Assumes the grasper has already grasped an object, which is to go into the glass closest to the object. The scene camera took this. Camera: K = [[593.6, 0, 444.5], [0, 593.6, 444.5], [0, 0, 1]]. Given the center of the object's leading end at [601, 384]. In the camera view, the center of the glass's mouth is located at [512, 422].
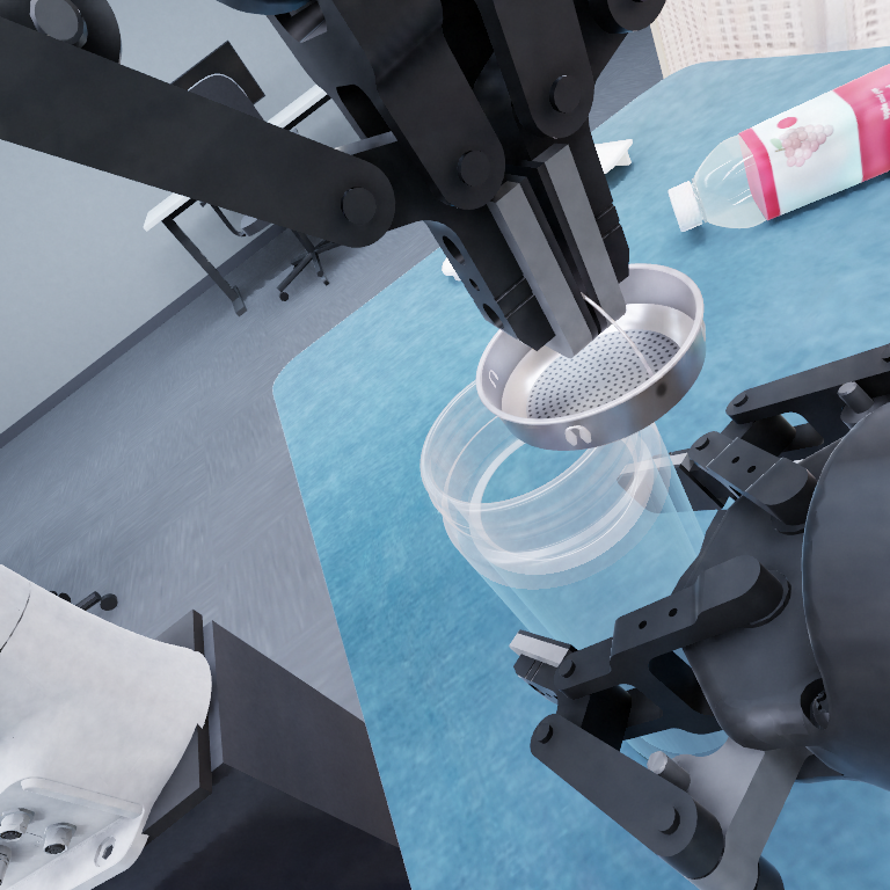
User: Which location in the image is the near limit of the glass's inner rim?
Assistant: [540, 485]
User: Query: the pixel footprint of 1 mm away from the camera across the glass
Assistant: 2.2
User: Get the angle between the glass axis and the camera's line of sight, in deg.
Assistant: 53°
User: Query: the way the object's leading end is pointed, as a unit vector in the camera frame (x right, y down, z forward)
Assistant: [0.48, 0.65, 0.59]
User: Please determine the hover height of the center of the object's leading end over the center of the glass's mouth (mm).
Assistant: 13.0 mm
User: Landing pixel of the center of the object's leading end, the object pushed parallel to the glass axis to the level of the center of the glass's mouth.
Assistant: [619, 422]
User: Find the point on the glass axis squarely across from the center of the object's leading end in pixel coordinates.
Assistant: [491, 390]
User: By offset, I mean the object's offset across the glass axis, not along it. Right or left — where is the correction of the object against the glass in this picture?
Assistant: Left
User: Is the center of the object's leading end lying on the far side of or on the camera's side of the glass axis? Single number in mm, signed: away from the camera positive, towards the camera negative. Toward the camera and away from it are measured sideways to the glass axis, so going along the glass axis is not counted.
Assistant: -21.1
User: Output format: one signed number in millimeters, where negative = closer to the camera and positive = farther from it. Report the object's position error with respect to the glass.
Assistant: -21.1
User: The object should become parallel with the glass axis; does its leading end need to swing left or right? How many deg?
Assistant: right, 1°
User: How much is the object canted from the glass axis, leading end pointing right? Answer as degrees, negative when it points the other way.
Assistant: -1
